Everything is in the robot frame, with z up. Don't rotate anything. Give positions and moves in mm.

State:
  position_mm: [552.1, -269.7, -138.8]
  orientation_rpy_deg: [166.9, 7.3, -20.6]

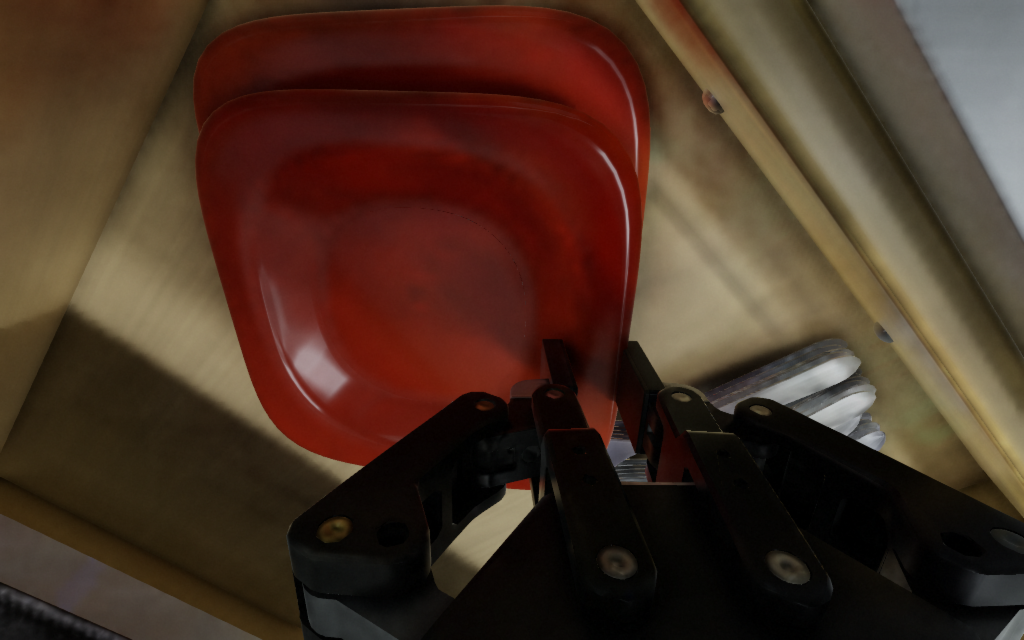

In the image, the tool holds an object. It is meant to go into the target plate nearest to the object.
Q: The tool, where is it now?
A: [552.1, -269.7, -138.8]
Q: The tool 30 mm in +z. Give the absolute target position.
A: [552.1, -269.7, -108.8]
